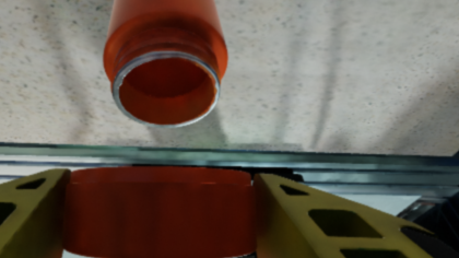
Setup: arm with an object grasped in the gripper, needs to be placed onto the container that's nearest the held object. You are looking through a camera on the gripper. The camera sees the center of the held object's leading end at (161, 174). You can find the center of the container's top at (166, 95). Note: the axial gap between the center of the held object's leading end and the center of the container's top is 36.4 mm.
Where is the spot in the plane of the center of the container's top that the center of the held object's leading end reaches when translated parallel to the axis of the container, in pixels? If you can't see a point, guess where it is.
(160, 84)
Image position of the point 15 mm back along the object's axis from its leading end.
(160, 232)
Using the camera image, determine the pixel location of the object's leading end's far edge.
(162, 179)
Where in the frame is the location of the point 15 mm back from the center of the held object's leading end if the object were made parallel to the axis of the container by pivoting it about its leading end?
(161, 228)
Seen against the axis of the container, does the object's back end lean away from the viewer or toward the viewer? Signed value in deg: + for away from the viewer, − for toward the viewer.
26.0
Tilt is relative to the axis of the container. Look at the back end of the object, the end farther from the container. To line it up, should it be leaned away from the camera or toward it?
Toward it
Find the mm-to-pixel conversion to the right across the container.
2.6
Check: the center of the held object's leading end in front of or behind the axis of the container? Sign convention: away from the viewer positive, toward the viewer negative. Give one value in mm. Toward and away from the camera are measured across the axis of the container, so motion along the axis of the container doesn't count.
-5.6
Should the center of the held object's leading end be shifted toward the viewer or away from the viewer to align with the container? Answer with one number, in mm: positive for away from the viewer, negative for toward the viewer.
5.6
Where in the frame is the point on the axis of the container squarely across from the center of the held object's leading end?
(168, 184)
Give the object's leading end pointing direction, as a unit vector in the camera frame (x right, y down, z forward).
[0.01, -0.94, 0.35]
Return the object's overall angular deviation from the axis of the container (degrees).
26.1 deg
